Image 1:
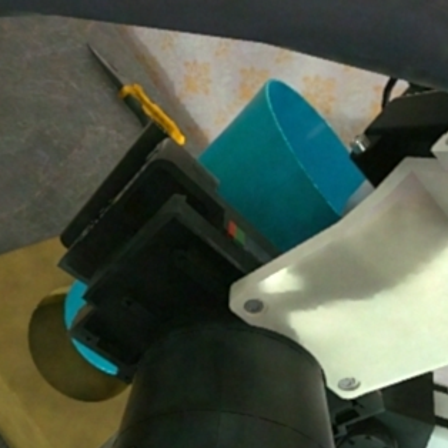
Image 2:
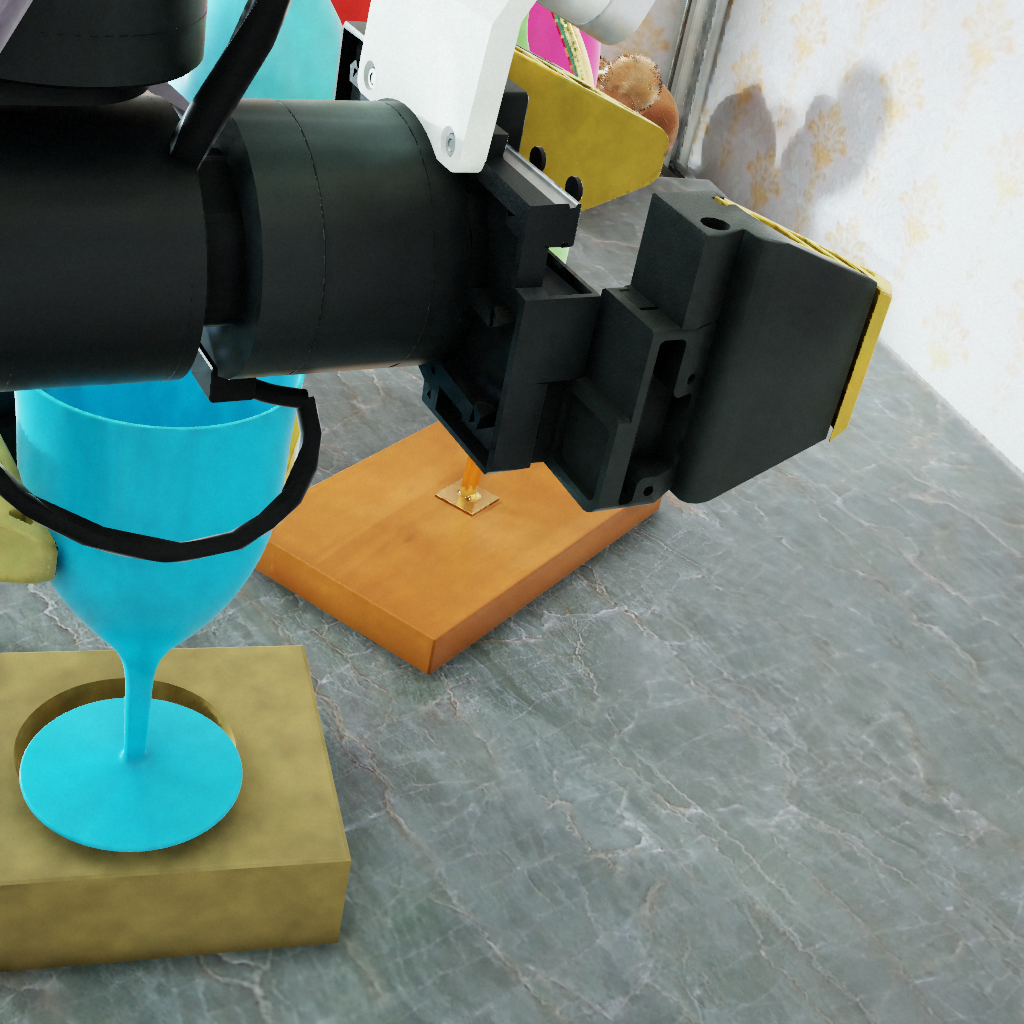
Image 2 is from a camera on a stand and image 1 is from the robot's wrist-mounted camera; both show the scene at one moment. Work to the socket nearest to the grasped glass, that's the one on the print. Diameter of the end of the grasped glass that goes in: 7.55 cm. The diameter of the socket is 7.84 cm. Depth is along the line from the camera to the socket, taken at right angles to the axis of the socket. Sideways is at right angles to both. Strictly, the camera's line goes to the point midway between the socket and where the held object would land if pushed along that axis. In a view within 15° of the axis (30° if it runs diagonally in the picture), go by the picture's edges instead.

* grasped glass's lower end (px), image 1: [118, 320]
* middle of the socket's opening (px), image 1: [89, 340]
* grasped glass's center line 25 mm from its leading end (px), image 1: [139, 304]
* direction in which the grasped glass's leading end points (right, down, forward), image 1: [-0.66, 0.45, 0.60]
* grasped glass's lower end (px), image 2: [133, 772]
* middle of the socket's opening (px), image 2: [127, 748]
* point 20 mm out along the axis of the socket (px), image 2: [128, 706]
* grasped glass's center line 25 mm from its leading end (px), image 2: [136, 718]
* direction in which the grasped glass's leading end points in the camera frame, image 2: [-0.18, 0.82, 0.54]
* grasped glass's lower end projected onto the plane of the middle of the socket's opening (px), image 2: [132, 789]
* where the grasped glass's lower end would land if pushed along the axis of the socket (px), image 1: [111, 324]
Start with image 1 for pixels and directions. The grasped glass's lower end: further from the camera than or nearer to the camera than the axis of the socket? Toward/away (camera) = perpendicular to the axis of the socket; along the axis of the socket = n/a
further
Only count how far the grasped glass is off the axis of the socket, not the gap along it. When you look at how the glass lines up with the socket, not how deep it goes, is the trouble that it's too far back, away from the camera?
Yes
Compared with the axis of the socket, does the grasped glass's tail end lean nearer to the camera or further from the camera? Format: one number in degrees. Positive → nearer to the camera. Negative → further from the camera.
0
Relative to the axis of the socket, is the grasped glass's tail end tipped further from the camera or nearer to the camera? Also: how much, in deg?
0 deg
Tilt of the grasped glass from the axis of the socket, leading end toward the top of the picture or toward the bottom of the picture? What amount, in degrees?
down, 1 deg
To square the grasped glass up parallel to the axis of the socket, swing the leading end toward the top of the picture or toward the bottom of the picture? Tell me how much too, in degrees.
up, 1 deg
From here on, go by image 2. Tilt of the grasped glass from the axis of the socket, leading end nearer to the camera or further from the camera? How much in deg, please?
0 deg
